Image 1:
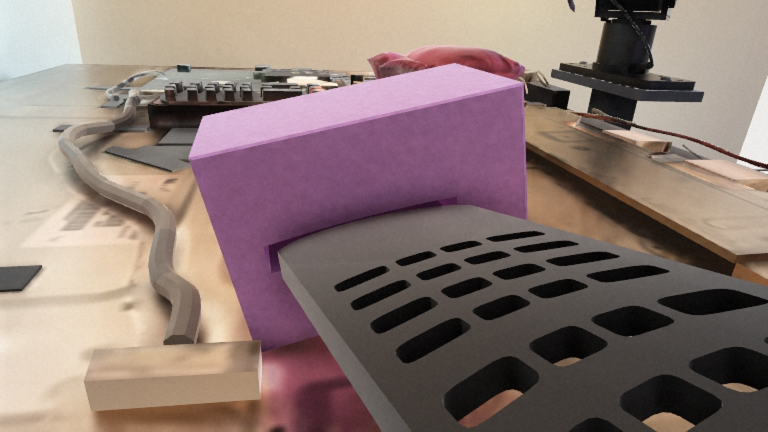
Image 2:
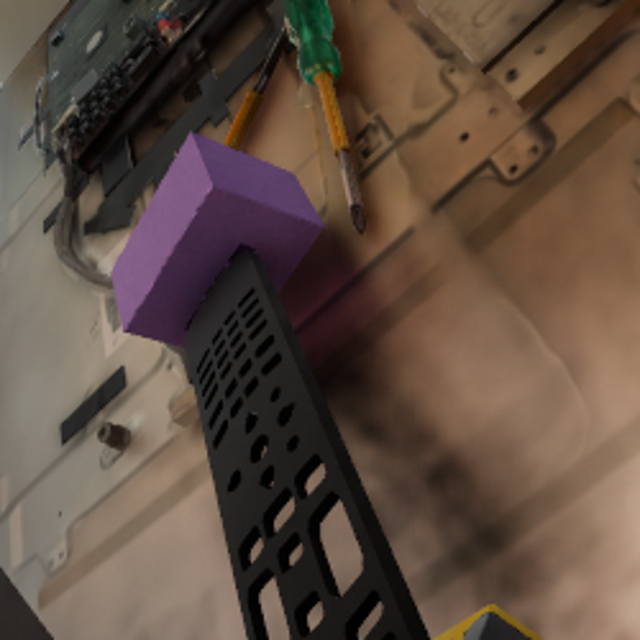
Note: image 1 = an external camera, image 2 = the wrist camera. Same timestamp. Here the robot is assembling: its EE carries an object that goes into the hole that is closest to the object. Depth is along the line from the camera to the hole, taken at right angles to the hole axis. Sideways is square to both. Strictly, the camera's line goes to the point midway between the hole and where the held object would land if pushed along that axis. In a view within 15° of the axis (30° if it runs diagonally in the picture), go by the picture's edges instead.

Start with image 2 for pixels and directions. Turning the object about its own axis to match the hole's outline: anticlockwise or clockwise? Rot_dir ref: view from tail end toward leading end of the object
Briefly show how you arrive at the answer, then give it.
Across its leading end, its midline runs from x=201, y=316 to x=234, y=266
Matched to the hole, that would run from x=203, y=317 to x=232, y=265
So it's rolled about 5° clockwise
So: anticlockwise
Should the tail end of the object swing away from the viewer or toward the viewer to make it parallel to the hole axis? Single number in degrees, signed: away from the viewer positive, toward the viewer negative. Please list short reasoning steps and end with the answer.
Leading end at x=218, y=291
50 mm back along its center line: x=236, y=349
If it were straight, that would be at x=246, y=373
The difference has a component of 22.8 px toward the viewer
At about 1.83 px/mm, that's 22.8 / 1.83 = 12.5 mm
Its tail end leans asin(12.5 / 50) = 14° that way, so its leading end points away from the viewer
So: 14
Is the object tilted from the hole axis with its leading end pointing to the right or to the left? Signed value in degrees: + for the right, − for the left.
1
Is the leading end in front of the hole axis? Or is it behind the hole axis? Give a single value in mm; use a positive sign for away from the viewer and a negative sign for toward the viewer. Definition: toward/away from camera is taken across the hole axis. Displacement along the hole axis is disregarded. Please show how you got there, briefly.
Image 2: leading end at x=218, y=291, hole at x=217, y=290
Image 1: leading end at x=370, y=231, hole at x=365, y=232
Let g be the gap along the axis, d the offset away from image 2's camera, and s the offset to the right in image 2
s ≈ 0.0 mm
In image 2 it looks 0.4 mm out along the axis: 0.66 g + 0.75 d = 0.4
In image 1 it looks 1.3 mm across the axis (right is positive): -0.87 d + 0.49 s = 1.3
Solving: g = 2.3 mm, d = -1.5 mm
So: -1.5
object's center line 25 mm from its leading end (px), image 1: x=414, y=255
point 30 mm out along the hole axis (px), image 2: x=234, y=336
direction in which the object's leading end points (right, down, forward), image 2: [-0.16, -0.44, 0.88]
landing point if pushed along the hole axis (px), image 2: x=216, y=288
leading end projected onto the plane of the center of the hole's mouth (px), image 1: x=368, y=227
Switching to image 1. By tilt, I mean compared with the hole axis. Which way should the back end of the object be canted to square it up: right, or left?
It should be canted left.
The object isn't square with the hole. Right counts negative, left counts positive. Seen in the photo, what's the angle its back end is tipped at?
-12°
